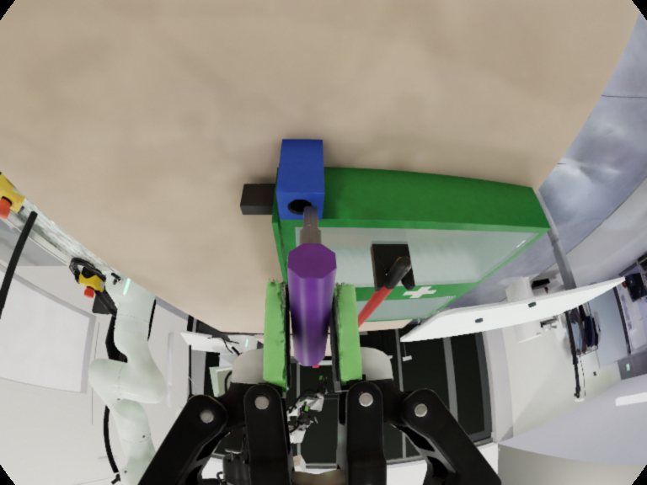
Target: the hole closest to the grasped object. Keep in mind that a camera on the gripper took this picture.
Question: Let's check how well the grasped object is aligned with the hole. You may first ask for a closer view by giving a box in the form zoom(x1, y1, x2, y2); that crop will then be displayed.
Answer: zoom(270, 160, 370, 260)
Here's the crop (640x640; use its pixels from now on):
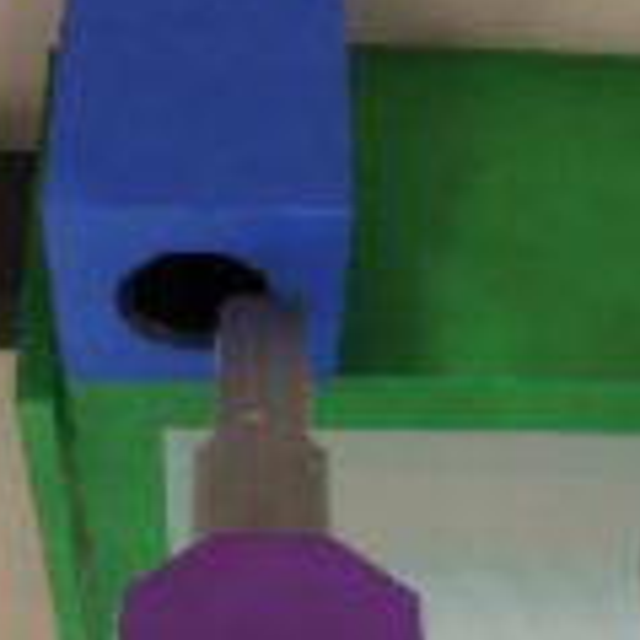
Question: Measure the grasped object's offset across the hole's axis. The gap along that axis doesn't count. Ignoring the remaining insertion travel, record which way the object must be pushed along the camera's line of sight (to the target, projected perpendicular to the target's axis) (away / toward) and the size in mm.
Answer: Away, 2.9 mm
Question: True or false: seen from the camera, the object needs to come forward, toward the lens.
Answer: False
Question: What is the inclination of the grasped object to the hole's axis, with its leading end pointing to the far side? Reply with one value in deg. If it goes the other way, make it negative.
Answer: 19
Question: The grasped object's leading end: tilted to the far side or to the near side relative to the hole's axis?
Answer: Far side
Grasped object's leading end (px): [262, 320]
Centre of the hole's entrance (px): [197, 302]
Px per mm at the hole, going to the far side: 6.2
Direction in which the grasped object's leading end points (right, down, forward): [-0.03, -0.67, 0.74]
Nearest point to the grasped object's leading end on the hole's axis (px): [196, 338]
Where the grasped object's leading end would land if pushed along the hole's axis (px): [262, 285]
